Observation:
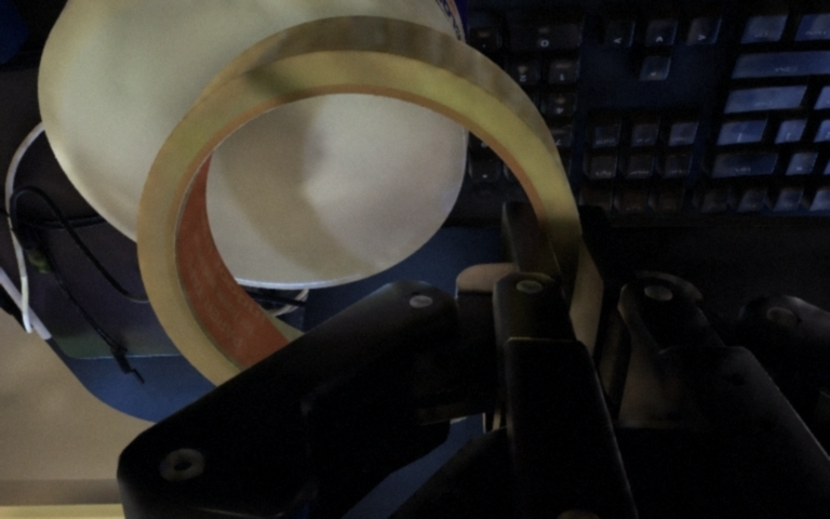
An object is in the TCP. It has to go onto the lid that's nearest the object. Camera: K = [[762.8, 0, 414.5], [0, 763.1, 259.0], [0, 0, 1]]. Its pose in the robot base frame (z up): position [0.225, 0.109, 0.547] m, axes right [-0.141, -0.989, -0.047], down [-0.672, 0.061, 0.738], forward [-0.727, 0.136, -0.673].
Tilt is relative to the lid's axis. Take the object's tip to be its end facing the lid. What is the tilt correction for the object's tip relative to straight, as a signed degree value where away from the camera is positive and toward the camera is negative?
-16°
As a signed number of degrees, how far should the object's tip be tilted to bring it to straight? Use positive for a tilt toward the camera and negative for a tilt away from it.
+16°
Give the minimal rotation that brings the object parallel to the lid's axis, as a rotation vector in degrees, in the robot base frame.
[-3, -16, 0]
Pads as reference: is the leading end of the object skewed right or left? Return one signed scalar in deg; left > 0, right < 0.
-1
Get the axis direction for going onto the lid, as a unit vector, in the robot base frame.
[0.00, 0.00, -1.00]
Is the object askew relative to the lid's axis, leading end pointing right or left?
Right
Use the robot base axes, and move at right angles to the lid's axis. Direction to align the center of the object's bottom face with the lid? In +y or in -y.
+y
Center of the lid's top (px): (253, 165)
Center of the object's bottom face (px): (369, 215)
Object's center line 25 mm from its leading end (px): (359, 271)
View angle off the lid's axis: 43°
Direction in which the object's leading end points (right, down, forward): [0.03, -0.52, 0.86]
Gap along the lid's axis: 14.9 mm
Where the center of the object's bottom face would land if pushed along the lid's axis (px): (374, 174)
